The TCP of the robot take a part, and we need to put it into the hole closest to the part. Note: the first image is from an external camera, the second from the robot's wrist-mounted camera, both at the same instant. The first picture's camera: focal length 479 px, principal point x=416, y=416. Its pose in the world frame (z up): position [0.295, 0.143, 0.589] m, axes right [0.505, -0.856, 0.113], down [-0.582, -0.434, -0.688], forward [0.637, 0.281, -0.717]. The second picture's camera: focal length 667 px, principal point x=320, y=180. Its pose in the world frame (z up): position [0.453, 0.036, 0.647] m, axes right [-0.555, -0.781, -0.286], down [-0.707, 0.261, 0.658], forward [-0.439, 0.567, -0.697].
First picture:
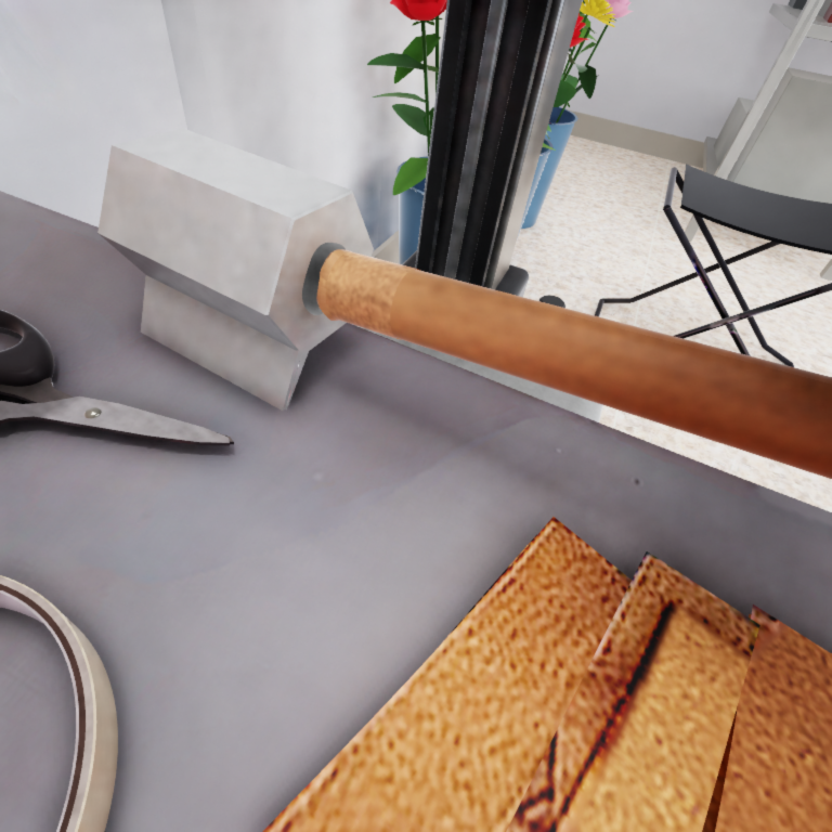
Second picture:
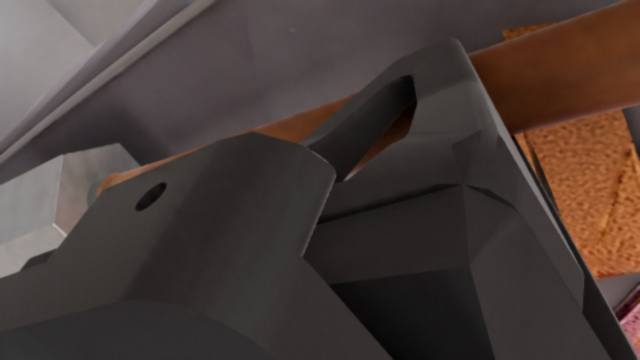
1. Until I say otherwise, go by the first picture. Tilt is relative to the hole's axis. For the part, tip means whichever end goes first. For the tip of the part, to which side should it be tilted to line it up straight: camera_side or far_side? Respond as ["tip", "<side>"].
["tip", "camera_side"]
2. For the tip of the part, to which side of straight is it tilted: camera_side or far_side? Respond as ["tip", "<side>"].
["tip", "far_side"]
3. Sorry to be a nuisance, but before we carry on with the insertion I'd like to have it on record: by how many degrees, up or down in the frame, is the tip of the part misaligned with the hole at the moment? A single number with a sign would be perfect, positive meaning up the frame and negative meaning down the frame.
-6°
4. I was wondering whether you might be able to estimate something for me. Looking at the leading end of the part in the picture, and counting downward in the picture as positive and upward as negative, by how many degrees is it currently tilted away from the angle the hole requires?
+6°
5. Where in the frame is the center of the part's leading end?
x=336, y=283
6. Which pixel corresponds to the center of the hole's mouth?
x=326, y=278
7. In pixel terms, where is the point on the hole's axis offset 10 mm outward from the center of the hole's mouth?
x=356, y=291
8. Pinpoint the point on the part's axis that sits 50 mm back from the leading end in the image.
x=509, y=334
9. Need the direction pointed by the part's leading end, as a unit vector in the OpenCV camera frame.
[-0.87, -0.34, 0.37]
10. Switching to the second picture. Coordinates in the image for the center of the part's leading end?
x=120, y=203
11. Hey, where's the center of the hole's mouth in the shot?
x=113, y=205
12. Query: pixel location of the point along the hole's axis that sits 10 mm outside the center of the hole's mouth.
x=131, y=197
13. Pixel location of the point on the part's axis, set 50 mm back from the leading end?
x=216, y=175
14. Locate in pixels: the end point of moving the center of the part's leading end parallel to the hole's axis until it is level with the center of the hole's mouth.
x=114, y=205
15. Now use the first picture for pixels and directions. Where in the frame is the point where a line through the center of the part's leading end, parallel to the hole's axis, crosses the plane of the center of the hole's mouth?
x=326, y=279
